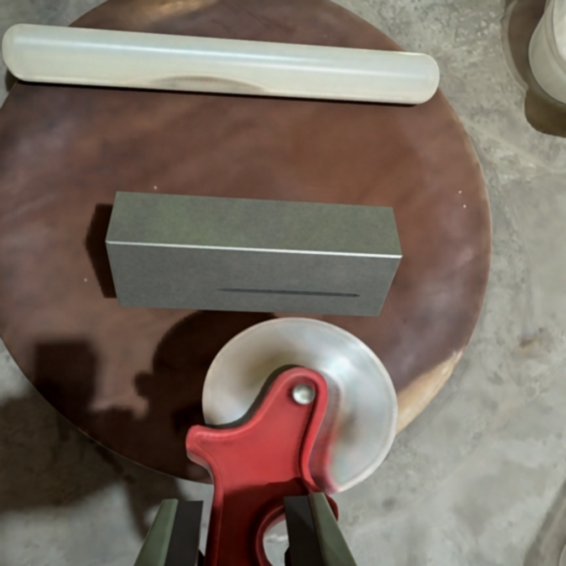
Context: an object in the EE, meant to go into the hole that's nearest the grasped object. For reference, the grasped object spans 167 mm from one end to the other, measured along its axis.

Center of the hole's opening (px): [289, 292]
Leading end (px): [297, 317]
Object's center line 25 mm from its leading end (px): [300, 372]
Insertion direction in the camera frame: [-0.02, -0.78, 0.62]
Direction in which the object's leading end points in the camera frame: [-0.03, -0.78, 0.63]
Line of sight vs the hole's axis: 52°
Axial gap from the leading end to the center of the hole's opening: 13.1 mm
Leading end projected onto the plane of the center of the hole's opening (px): [296, 291]
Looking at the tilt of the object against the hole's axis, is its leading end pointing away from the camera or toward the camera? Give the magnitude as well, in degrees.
0°
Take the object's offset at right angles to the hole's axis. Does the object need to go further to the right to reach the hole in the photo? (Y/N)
N
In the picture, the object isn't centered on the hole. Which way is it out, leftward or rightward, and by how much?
Rightward, 2.7 mm
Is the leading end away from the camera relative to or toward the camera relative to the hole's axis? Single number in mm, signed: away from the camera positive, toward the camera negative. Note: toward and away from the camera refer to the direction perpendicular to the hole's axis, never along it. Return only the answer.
-0.3
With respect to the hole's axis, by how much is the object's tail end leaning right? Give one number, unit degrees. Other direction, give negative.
0
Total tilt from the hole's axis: 0°
